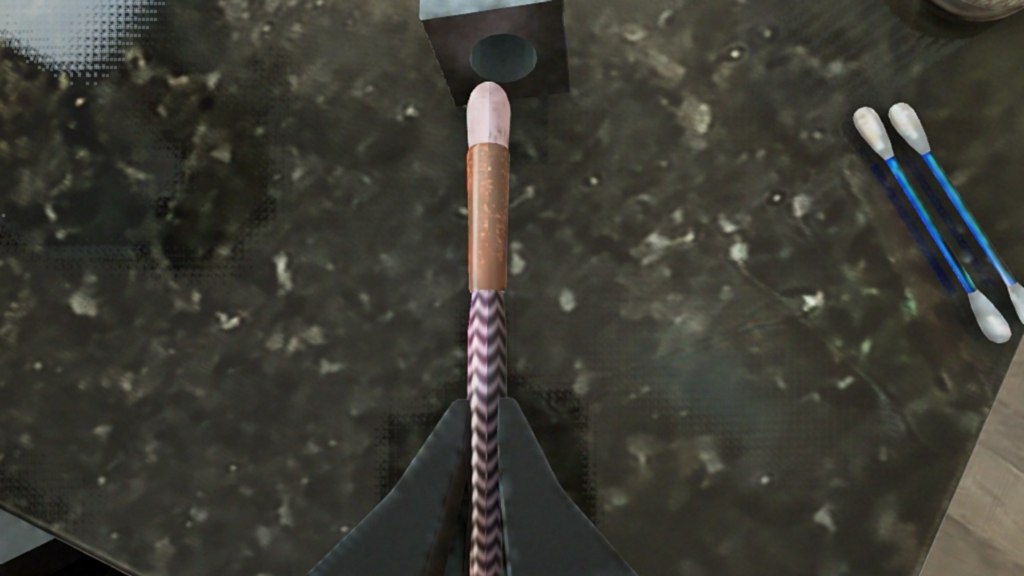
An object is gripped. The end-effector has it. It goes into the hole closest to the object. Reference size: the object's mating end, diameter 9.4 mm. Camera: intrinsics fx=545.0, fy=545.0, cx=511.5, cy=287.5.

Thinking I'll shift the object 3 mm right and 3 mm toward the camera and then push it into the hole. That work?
Not yet. Swing the object's rear end 10.0 deg toward the camera, pivoting on its leading end. Then make that move, and push it straight in.
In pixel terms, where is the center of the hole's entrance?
(503, 59)
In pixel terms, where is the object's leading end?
(488, 84)
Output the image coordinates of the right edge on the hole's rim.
(537, 59)
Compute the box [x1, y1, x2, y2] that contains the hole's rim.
[469, 34, 536, 82]
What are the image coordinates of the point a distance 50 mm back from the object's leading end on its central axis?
(487, 308)
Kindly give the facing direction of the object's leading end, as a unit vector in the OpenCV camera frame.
[0.00, -0.99, 0.16]
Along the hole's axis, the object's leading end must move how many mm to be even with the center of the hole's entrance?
4 mm
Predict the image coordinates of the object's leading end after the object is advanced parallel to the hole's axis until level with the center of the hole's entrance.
(488, 70)
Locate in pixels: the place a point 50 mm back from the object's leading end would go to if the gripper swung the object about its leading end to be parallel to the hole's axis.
(491, 299)
